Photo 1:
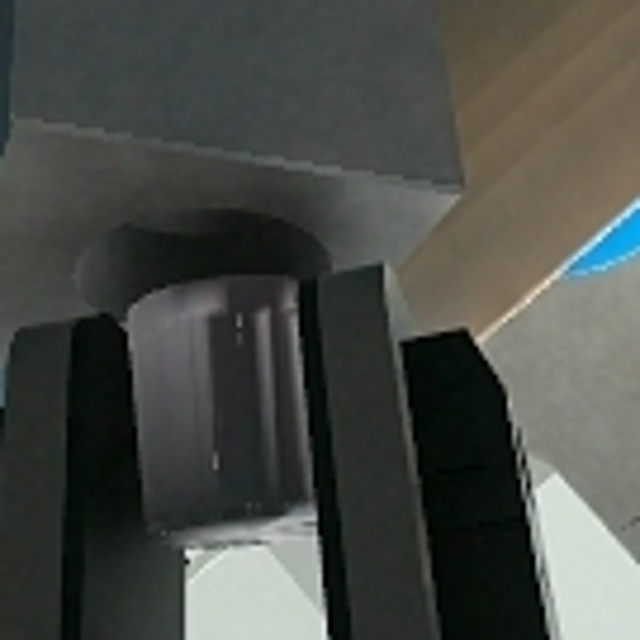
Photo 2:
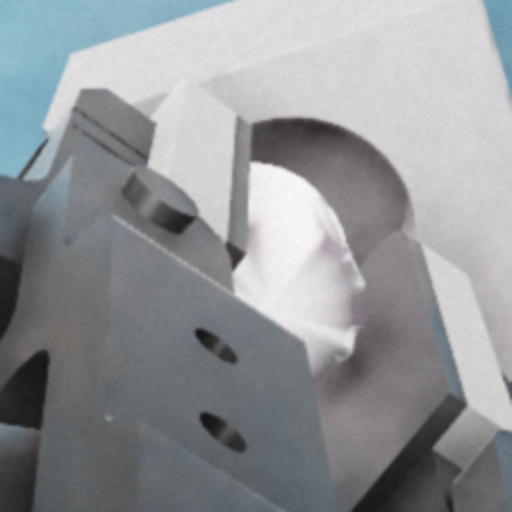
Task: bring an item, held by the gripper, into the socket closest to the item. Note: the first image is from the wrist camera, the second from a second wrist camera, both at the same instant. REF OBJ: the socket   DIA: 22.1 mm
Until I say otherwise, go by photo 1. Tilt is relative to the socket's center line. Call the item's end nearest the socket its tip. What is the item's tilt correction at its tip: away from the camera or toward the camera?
The tip needs 10° away from the camera.
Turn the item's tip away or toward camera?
away
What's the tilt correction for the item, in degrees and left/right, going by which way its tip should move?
2° right
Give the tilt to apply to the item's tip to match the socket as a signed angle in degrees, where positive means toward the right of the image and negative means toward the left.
+2°
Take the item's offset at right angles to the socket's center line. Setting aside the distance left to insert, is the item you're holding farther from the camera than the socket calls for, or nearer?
Nearer
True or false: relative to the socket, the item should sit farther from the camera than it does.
True
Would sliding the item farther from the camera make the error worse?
No
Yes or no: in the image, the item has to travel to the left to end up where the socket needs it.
Yes
